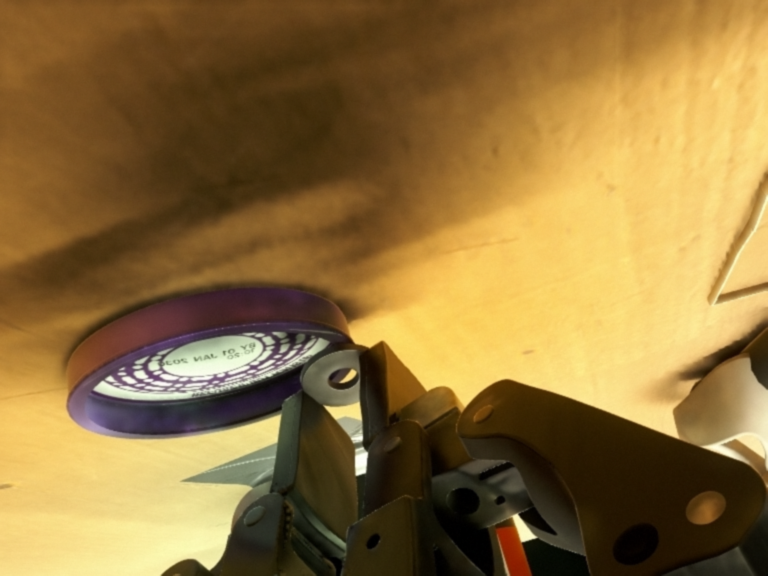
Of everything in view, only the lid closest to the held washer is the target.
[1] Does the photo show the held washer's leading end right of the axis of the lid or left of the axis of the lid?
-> right
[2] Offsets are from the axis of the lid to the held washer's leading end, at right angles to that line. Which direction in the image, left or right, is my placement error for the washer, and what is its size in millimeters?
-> Right, 28.5 mm
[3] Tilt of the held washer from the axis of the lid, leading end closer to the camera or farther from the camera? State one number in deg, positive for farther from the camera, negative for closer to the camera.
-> 22.3
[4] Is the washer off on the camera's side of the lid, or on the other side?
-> the camera's side
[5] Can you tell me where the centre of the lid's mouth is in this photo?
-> (219, 387)
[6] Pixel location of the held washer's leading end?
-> (341, 372)
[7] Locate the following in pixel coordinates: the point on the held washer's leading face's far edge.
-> (345, 399)
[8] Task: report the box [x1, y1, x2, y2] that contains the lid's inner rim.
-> [84, 332, 343, 432]
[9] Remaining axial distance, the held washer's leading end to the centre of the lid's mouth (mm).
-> 4.3 mm
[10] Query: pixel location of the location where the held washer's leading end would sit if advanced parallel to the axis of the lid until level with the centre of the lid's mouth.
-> (337, 356)
